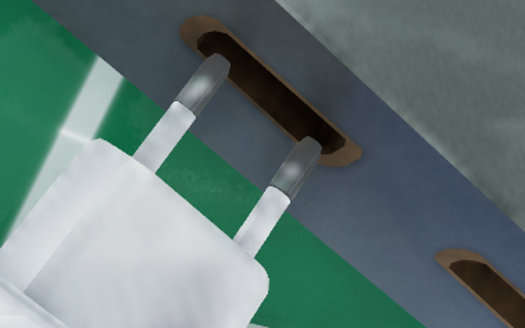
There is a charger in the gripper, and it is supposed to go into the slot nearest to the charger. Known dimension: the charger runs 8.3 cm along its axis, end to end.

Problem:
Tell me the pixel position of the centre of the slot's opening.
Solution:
(272, 95)
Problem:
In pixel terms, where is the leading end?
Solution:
(270, 99)
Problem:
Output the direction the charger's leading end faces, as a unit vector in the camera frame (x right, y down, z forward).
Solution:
[0.55, -0.73, 0.40]
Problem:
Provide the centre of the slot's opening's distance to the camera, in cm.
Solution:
11.7 cm
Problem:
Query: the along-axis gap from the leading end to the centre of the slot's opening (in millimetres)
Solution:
0.6
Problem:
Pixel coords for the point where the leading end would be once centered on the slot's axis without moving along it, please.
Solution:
(270, 98)
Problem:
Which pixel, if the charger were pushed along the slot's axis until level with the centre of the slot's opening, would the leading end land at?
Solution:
(272, 96)
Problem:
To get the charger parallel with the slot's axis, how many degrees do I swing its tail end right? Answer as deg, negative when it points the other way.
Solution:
7
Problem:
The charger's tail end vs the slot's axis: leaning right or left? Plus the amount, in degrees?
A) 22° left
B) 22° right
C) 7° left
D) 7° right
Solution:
C
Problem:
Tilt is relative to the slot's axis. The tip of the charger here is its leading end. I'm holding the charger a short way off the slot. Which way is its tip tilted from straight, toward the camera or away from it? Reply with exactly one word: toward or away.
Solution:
toward
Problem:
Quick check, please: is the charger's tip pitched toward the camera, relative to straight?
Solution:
Yes
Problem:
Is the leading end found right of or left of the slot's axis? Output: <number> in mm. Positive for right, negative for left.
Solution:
0.1
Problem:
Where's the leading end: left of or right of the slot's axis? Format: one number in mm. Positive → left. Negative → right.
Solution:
-0.1
